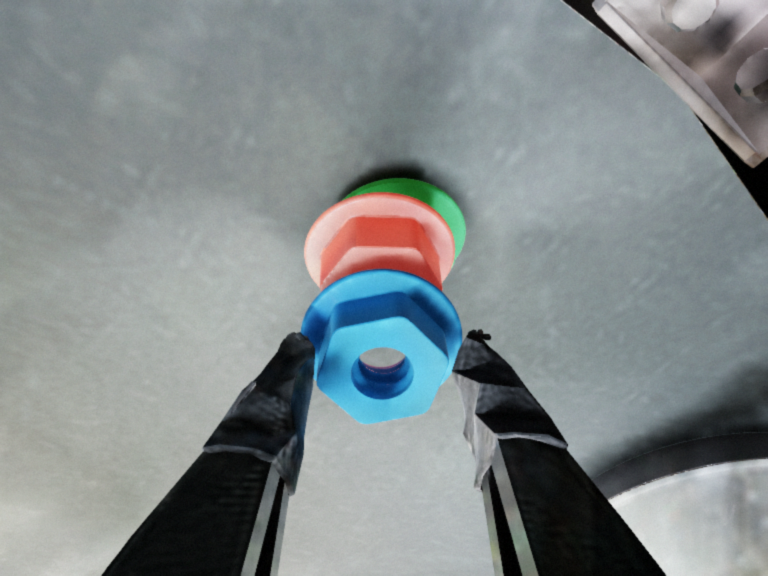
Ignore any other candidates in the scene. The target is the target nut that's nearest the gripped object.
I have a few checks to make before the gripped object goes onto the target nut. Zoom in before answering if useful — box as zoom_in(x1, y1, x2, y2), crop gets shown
zoom_in(250, 210, 530, 490)
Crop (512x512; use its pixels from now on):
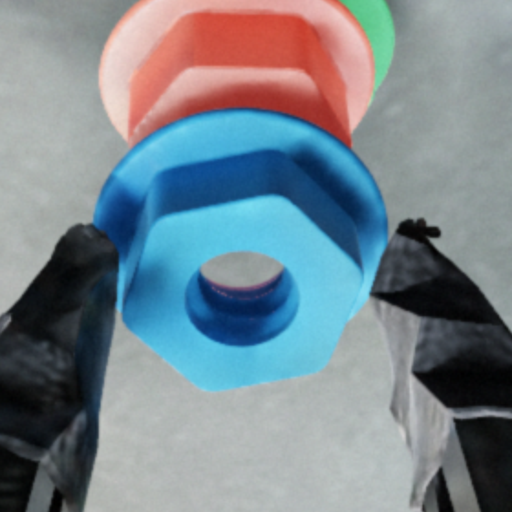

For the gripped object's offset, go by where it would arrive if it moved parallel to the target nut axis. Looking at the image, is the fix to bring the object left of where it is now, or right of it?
The fix is to bring it right.

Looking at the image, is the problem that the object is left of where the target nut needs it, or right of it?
It's left of it.

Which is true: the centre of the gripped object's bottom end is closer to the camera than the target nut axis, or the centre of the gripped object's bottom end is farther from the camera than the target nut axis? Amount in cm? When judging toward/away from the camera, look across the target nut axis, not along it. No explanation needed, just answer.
farther, 0.59 cm

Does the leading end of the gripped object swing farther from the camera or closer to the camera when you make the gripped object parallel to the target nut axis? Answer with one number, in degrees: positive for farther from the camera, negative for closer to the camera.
-17

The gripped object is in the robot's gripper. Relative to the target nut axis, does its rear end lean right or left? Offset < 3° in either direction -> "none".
none
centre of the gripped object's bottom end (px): [239, 236]
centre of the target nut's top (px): [240, 147]
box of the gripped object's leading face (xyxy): [92, 104, 387, 354]
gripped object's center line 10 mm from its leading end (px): [241, 284]
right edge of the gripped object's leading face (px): [387, 229]
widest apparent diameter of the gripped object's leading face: 295 px
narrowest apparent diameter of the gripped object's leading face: 250 px
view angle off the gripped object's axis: 32°
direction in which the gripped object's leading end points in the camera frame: [-0.02, -0.47, 0.88]
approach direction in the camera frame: [-0.04, -0.70, 0.71]
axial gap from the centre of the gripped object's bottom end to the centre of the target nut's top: 0.87 cm
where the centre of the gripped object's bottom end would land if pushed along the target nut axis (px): [237, 182]
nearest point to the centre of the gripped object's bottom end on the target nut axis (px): [243, 201]
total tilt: 17°
